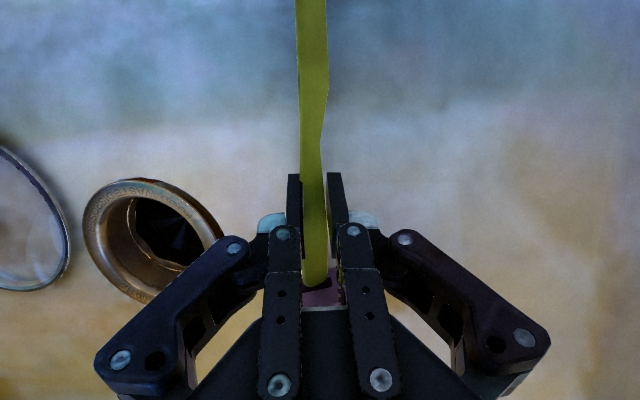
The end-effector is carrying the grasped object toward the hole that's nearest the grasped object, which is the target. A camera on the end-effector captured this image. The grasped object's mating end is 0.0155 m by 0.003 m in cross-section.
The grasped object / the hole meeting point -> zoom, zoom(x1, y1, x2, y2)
zoom(210, 180, 350, 320)
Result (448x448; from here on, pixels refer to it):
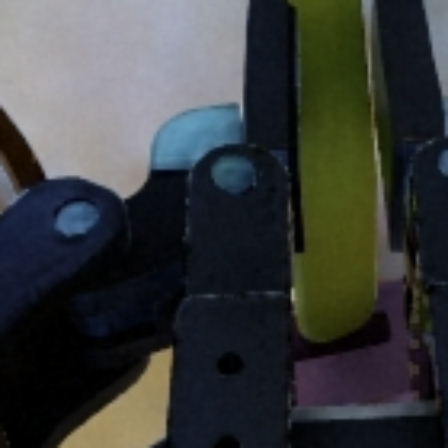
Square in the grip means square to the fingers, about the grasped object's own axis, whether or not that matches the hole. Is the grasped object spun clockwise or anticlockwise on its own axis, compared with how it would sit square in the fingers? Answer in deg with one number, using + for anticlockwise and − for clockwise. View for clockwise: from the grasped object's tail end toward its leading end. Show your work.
Across its leading end, its midline runs from (307, 345) to (366, 323)
Square in the fingers, that would run from (304, 336) to (370, 332)
So it's rolled about 25° anticlockwise
Answer: +25
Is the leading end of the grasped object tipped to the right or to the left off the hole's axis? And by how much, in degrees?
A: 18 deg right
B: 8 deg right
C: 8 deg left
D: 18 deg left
C
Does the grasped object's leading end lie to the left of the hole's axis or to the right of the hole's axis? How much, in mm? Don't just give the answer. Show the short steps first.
Leading end at (337, 334), hole at (336, 336)
Gap along the axis ≈ 0.9 mm
Pushed straight in, it lands at (338, 337)
Its miss has a component of 1.4 px to the right
Scale that way ≈ 5.84 px/mm
Offset = 1.4 / 5.84 = 0.2 mm
Answer: 0.2 mm right
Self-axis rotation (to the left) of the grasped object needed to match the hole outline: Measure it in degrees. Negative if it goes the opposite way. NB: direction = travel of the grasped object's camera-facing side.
+20
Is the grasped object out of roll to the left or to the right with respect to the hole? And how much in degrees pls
20 deg right
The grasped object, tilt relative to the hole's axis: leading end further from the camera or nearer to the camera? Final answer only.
nearer
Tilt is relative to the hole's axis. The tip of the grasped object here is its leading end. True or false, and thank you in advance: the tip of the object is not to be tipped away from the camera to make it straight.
False
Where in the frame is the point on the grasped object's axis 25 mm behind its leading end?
(333, 210)
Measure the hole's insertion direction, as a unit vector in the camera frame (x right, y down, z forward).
[0.10, 0.71, 0.70]
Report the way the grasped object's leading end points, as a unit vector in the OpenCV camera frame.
[0.02, 0.90, 0.43]
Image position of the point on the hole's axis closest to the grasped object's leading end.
(336, 333)
